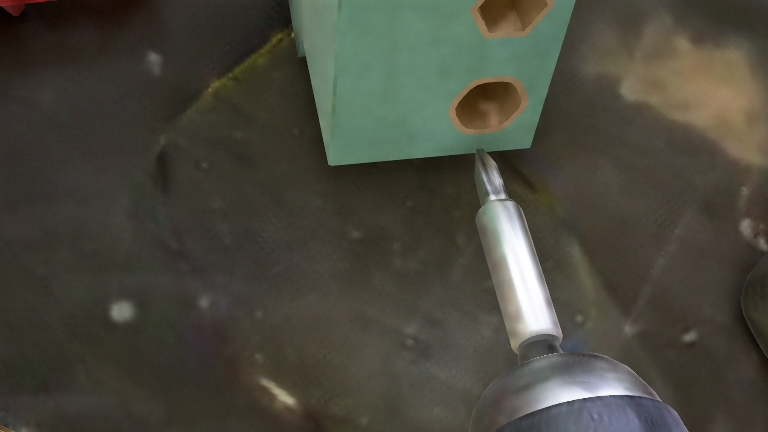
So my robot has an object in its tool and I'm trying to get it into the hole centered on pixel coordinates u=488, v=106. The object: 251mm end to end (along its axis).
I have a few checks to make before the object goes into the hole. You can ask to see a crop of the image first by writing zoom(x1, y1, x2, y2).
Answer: zoom(290, 0, 550, 260)
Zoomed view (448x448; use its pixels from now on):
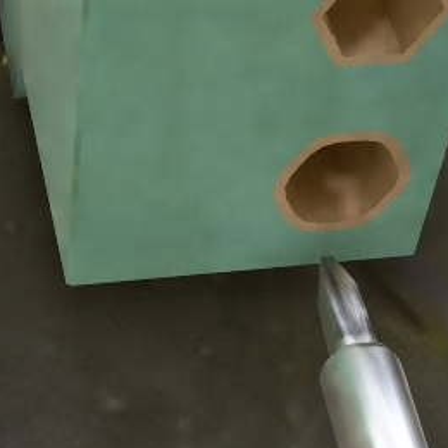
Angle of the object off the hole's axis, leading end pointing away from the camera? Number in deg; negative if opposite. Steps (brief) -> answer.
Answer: Leading end at (325, 257)
20 mm back along its center line: (363, 379)
If it were straight, that would be at (368, 384)
The difference has a component of 6.3 px closer to the camera
At about 4.86 px/mm, that's 6.3 / 4.86 = 1.3 mm
Its rear end leans asin(1.3 / 20) = 4° that way, so its leading end points farther from the camera
So: 4
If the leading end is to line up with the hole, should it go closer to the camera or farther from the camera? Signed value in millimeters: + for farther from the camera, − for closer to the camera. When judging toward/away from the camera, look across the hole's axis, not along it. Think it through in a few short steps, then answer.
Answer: Leading end at (325, 257), hole at (342, 182)
Gap along the axis ≈ 2.3 mm
Pushed straight in, it lands at (320, 243)
Its miss has a component of 50.1 px farther from the camera
Scale that way ≈ 5.31 px/mm
Offset = 50.1 / 5.31 = 9.4 mm
So: -9.4
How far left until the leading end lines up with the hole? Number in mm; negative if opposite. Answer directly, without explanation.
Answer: -4.9
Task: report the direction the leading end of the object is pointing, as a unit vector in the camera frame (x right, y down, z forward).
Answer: [-0.16, -0.75, 0.64]
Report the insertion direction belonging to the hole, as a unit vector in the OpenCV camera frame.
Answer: [-0.19, -0.78, 0.60]
